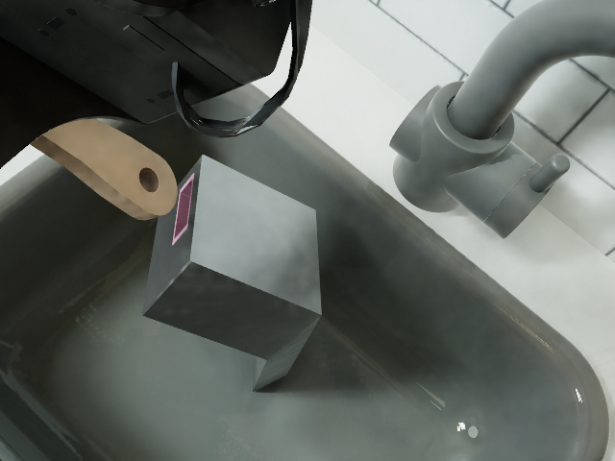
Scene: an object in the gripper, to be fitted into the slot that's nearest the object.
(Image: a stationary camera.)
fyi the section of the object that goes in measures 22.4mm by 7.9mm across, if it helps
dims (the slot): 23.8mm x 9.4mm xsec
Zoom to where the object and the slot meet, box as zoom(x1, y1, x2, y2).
zoom(0, 120, 210, 330)
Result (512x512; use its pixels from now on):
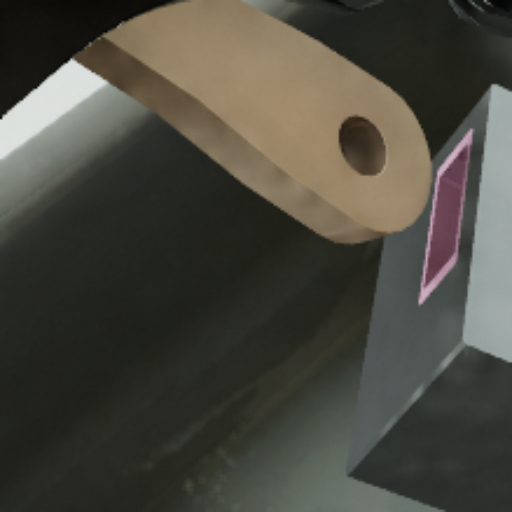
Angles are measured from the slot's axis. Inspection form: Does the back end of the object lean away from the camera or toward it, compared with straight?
The back end leans 21° toward the camera.
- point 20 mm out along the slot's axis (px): (322, 158)
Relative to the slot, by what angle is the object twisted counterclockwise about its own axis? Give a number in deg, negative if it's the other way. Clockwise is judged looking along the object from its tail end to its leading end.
-16
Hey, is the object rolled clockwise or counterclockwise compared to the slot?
clockwise
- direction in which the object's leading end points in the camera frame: [0.54, 0.42, 0.73]
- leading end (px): (411, 196)
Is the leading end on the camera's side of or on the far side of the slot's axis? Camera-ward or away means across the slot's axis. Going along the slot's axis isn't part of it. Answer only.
camera's side
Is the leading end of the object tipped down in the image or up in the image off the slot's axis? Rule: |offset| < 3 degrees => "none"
down
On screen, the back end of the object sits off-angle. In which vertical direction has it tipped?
Up
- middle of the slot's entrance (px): (446, 214)
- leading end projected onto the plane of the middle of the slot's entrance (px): (455, 216)
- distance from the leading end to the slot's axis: 4.4 mm
